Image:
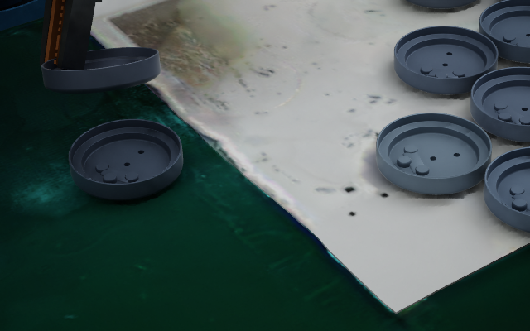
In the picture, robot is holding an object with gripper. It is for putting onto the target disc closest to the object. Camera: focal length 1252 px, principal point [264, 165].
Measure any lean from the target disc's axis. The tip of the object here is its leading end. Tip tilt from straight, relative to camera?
21° toward the camera.

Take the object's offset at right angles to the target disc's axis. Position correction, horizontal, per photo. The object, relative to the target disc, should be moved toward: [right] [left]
Right

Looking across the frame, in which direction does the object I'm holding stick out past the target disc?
To the left.

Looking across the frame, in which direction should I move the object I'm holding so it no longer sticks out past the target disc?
To the right.

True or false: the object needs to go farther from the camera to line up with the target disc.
False

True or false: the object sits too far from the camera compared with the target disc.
True
